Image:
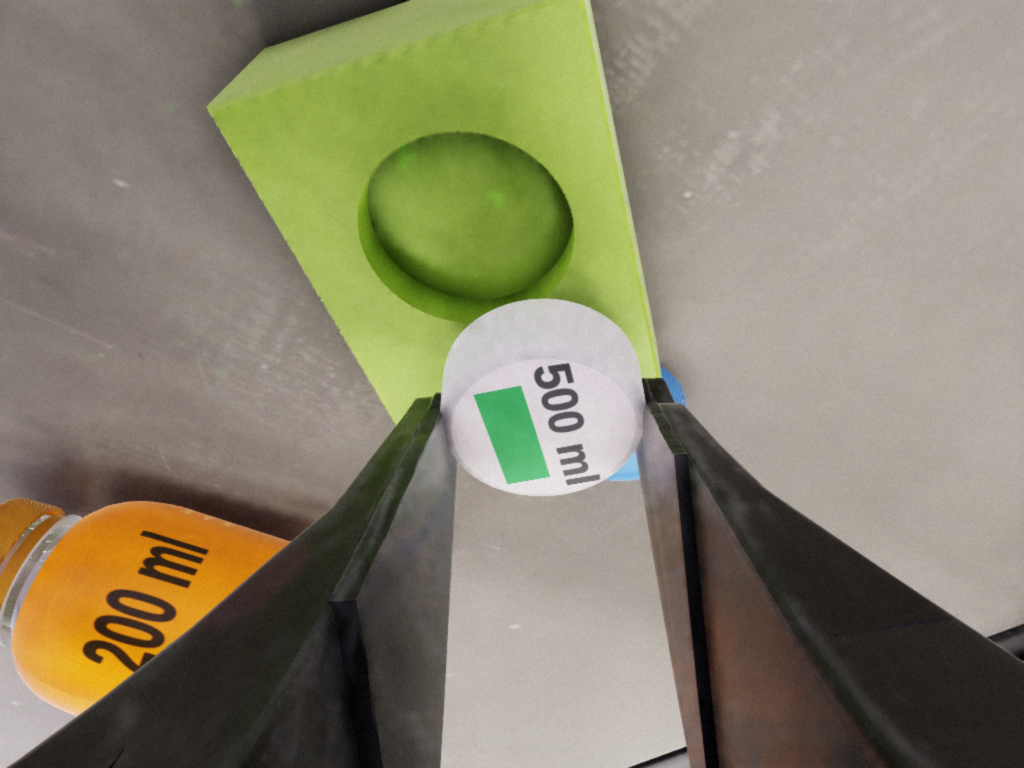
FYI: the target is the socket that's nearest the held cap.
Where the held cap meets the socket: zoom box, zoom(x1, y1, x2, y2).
zoom(130, 30, 740, 640)
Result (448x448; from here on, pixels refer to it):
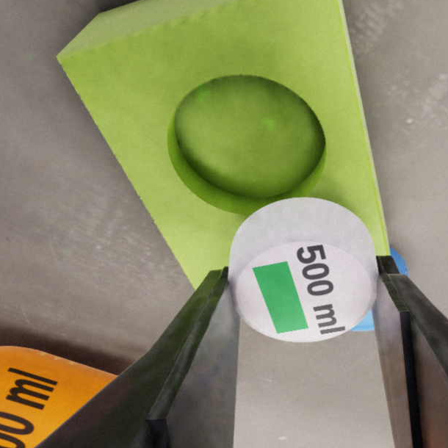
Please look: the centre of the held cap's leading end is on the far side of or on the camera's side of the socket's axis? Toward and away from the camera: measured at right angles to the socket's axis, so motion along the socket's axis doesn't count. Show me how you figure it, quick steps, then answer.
Leading end at [301, 258], socket at [246, 152]
Gap along the axis ≈ 14.0 mm
Pushed straight in, it lands at [303, 219]
Its miss has a component of 60.0 px away from the camera
Scale that way ≈ 3.48 px/mm
Offset = 60.0 / 3.48 = 17.2 mm
So: Far side
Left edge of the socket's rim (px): [167, 143]
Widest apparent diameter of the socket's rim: 161 px
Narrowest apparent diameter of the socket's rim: 138 px
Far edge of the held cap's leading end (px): [293, 309]
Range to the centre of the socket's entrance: 11.4 cm
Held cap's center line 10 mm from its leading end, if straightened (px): [300, 290]
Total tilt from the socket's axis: 5 deg
